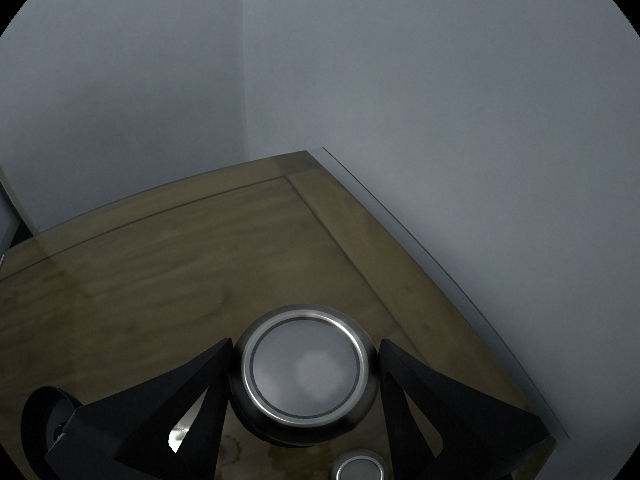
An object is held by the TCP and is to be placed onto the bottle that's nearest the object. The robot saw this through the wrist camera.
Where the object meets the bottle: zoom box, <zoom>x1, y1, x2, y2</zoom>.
<zoom>180, 220, 440, 480</zoom>
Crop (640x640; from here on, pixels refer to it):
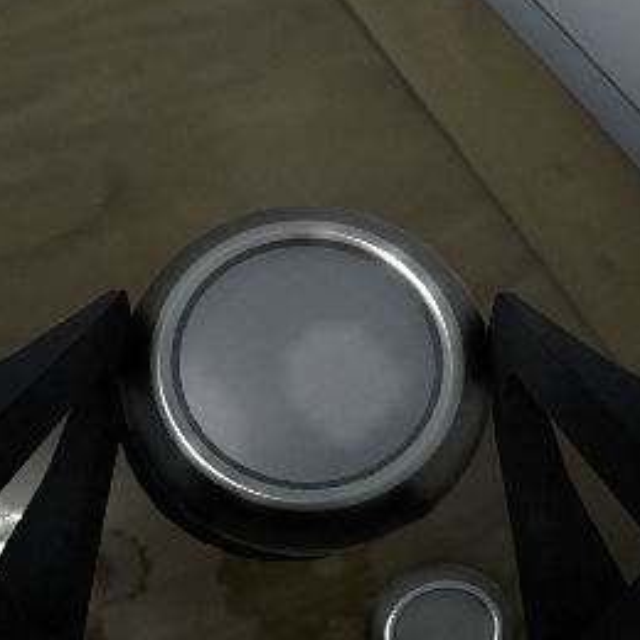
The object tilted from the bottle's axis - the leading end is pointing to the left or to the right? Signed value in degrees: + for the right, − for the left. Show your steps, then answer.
Leading end at (307, 376)
10 mm back along its center line: (307, 361)
If it were straight, that would be at (308, 361)
The difference has a component of 1.1 px to the left
At about 6.28 px/mm, that's 1.1 / 6.28 = 0.2 mm
Its back end leans asin(0.2 / 10) = 1° that way, so its leading end points to the right
Final answer: 1
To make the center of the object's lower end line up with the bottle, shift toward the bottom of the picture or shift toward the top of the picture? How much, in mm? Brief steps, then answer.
Leading end at (307, 376), bottle at (281, 397)
Gap along the axis ≈ 1.0 mm
Pushed straight on, it lands at (307, 377)
Its miss has a component of 20.4 px toward the top of the picture
Scale that way ≈ 5.36 px/mm
Offset = 20.4 / 5.36 = 3.8 mm
Final answer: Down, 3.8 mm
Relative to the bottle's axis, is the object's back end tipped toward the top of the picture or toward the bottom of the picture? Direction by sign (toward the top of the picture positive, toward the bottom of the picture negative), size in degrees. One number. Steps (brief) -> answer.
Leading end at (307, 376)
10 mm back along its center line: (307, 361)
If it were straight, that would be at (308, 361)
The difference has a component of 0.2 px toward the top of the picture
At about 5.81 px/mm, that's 0.2 / 5.81 = 0.0 mm
Its back end leans asin(0.0 / 10) = 0° that way
Final answer: 0
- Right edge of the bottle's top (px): (452, 397)
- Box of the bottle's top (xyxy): [113, 247, 451, 563]
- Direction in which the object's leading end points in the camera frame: [-0.05, 0.69, 0.72]
